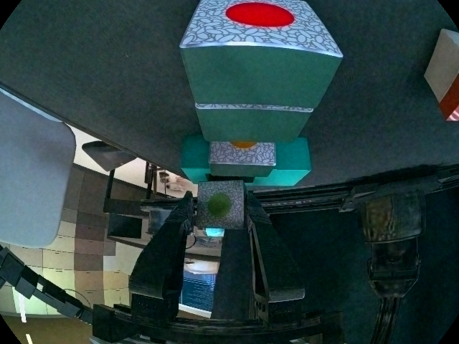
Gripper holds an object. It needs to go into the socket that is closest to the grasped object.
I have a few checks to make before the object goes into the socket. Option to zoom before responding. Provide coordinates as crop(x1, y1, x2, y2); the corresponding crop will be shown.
crop(160, 140, 280, 260)
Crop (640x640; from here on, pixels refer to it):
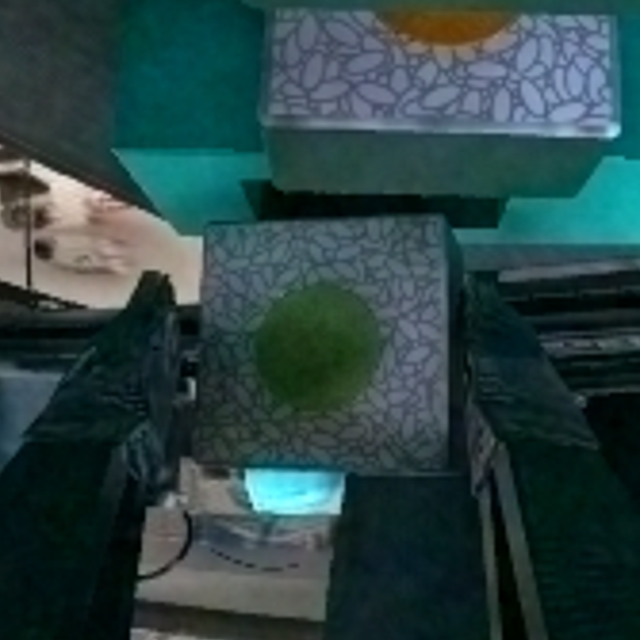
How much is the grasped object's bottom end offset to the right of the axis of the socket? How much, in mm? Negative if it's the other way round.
-6
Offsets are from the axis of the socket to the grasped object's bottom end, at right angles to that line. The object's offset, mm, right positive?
-6 mm
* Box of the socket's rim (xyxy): [237, 178, 514, 229]
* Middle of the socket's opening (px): (376, 205)
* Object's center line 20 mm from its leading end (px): (334, 361)
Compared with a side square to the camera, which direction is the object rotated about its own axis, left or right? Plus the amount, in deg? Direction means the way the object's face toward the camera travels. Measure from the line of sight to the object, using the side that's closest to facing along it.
14 deg left
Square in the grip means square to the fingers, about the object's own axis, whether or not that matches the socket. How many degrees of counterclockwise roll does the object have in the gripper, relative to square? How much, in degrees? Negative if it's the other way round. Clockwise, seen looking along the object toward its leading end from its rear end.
13
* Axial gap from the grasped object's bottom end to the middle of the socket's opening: 4 mm
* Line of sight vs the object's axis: 76 deg
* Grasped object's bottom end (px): (337, 233)
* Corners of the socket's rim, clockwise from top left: (237, 178), (514, 184), (497, 229), (259, 224)
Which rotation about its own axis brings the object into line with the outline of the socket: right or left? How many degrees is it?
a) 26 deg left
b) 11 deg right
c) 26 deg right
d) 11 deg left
b
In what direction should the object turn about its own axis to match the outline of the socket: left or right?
Right
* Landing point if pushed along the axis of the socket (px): (338, 212)
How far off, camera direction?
4 mm too far from the camera.
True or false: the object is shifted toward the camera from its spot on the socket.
False
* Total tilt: 1 deg
